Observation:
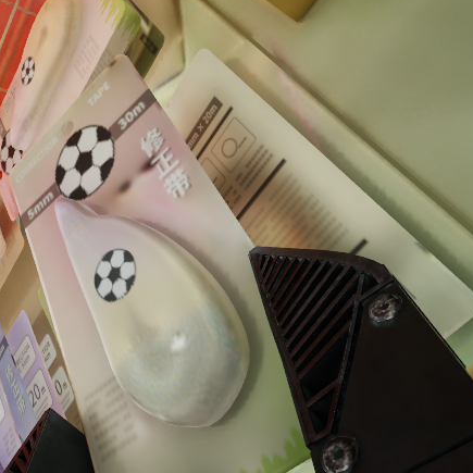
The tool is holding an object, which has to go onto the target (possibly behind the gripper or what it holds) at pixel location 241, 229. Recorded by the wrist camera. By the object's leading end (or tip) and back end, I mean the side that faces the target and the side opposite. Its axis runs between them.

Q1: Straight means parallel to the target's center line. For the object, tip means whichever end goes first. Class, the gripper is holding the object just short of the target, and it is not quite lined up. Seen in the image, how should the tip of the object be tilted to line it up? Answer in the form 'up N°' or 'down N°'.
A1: up 13.7°

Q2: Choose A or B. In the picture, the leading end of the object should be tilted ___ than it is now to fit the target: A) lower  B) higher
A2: B

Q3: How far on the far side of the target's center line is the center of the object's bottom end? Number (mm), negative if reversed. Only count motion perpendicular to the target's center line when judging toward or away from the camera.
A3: 8

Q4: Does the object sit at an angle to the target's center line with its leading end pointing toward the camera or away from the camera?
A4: Away

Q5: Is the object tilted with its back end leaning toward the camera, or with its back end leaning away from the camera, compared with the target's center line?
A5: Toward

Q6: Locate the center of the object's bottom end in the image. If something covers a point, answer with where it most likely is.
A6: (129, 257)

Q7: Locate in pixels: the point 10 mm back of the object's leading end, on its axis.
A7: (111, 250)

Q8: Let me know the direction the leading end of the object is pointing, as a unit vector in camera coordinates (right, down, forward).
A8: [0.52, 0.30, 0.80]

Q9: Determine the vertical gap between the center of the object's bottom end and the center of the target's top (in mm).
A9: 55

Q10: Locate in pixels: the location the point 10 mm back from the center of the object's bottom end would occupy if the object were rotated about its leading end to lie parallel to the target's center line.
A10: (106, 257)

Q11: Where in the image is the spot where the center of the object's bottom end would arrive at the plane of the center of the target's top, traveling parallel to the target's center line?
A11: (226, 256)

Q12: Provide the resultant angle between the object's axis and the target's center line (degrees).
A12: 17.2
